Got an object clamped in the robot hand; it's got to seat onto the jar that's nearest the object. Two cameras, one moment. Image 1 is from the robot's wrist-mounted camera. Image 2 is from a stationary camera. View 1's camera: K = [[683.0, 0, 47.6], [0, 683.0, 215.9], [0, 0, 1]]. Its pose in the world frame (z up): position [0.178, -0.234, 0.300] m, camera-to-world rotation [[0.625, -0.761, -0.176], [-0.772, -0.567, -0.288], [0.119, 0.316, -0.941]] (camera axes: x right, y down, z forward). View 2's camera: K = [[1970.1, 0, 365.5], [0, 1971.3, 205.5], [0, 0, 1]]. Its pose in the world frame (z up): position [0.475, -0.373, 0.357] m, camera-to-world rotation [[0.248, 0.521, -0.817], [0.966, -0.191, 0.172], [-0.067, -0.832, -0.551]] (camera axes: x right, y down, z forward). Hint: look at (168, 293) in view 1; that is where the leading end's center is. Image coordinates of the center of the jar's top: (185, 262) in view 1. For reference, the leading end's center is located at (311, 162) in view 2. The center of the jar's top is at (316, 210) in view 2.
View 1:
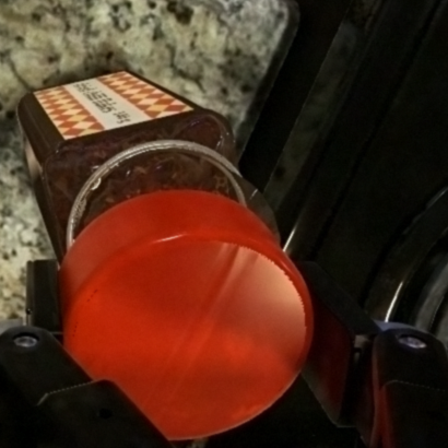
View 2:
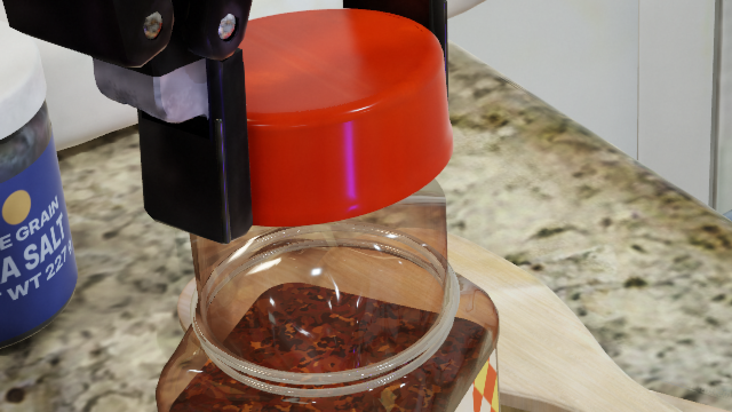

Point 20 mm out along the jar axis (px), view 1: (212, 296)
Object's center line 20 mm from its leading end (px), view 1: (186, 340)
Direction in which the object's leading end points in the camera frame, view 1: [-0.03, -0.41, 0.91]
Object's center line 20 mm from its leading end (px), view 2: (299, 67)
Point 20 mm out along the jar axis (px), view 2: (308, 122)
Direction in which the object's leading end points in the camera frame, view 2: [0.10, 0.89, 0.44]
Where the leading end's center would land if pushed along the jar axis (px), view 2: (313, 189)
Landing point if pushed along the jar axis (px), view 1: (161, 283)

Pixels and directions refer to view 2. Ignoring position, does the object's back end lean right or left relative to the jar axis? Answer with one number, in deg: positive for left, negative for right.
1

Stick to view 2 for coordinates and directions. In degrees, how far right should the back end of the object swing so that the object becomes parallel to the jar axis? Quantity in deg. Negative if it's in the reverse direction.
1

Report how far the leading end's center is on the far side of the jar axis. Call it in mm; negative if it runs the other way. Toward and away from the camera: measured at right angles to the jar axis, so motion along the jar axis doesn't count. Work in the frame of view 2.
7.9

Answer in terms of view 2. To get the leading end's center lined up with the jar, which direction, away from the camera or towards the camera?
Towards

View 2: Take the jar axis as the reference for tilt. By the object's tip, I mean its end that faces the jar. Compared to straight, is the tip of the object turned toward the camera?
Yes

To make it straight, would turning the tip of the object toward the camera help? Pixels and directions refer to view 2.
No
